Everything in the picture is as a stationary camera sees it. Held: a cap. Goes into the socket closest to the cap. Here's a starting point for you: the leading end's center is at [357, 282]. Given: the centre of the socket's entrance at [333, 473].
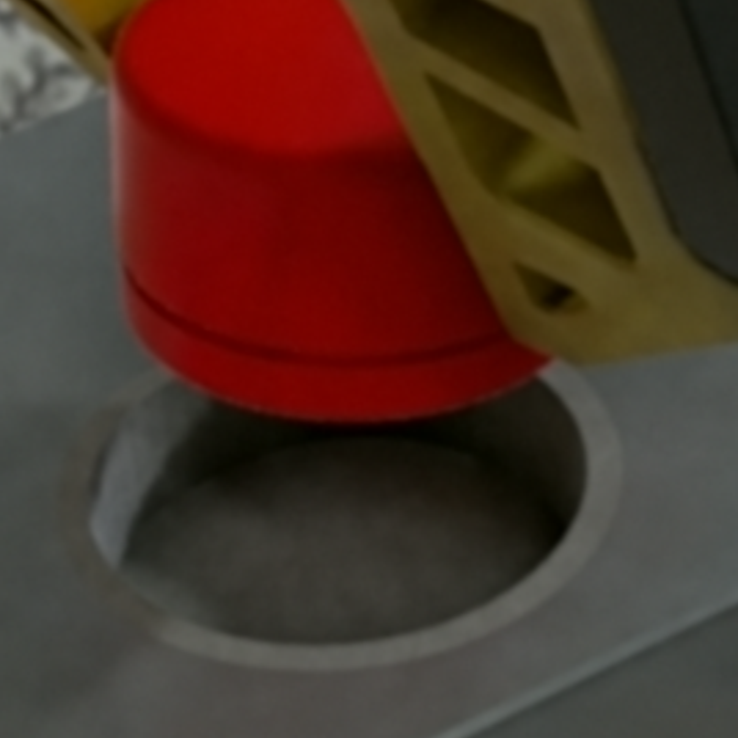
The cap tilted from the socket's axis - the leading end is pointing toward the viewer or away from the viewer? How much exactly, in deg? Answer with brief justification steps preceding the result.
If it were straight, the cap would be seen about 55° from end-on
It's seen about 57° from end-on
Its rear end leans 57 - 55 = 2° away from the viewer, so its leading end points toward the viewer
Answer: Toward, 2 degrees
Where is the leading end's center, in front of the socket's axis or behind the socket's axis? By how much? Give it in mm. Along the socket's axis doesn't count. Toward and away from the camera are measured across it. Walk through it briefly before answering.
Leading end at [357, 282], socket at [333, 473]
Gap along the axis ≈ 10.7 mm
Pushed straight in, it lands at [365, 417]
Its miss has a component of 52.7 px away from the viewer
Scale that way ≈ 9.74 px/mm
Offset = 52.7 / 9.74 = 5.4 mm
Answer: Behind, 5.4 mm
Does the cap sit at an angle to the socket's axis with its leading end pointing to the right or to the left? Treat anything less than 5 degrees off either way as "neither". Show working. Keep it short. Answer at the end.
Leading end at [357, 282]
10 mm back along its center line: [360, 138]
If it were straight, that would be at [350, 142]
The difference has a component of 10.9 px to the right
At about 16.98 px/mm, that's 10.9 / 16.98 = 0.6 mm
Its rear end leans asin(0.6 / 10) = 3° that way, so its leading end points to the left
Answer: neither
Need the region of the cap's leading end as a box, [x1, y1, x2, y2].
[122, 160, 599, 422]
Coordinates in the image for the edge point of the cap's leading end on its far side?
[348, 160]
